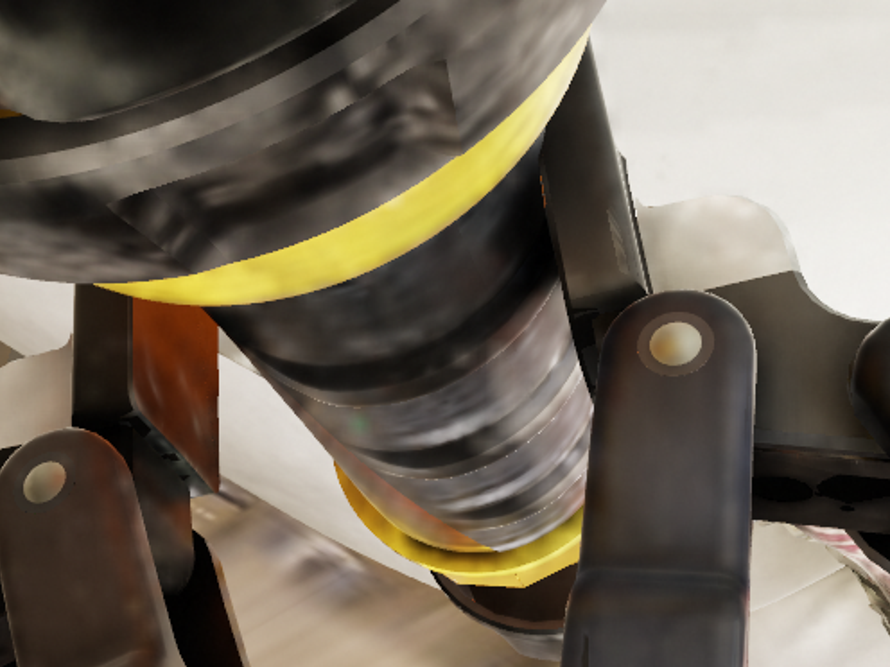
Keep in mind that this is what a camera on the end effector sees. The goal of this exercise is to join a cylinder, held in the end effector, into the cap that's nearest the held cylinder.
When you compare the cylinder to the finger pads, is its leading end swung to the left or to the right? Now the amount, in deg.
0 degrees

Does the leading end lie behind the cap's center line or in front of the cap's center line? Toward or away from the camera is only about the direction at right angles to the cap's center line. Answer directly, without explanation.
behind

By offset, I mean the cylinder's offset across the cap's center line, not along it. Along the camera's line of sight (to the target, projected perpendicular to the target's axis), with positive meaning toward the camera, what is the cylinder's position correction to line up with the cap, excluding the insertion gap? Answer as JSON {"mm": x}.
{"mm": 2}

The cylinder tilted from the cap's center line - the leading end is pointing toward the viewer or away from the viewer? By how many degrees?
away, 11 degrees
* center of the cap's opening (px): (546, 505)
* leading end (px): (499, 465)
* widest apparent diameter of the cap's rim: 244 px
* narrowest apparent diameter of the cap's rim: 217 px
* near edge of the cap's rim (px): (593, 612)
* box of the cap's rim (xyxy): [428, 400, 669, 620]
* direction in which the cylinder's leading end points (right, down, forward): [0.23, 0.30, 0.93]
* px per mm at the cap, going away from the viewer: 4.6
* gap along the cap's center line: 18 mm
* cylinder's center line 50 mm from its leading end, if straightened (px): (432, 316)
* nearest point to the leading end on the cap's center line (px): (529, 464)
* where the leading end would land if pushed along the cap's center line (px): (518, 506)
